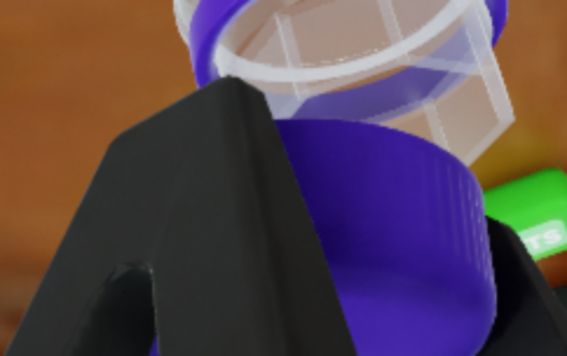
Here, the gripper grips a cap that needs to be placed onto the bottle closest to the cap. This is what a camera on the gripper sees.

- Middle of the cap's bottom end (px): [306, 209]
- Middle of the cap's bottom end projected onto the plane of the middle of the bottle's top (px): [294, 160]
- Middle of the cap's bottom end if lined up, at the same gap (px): [395, 187]
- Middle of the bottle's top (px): [381, 139]
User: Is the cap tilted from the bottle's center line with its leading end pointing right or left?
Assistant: Right
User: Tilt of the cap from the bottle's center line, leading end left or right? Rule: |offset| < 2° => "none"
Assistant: Right
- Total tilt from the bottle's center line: 12°
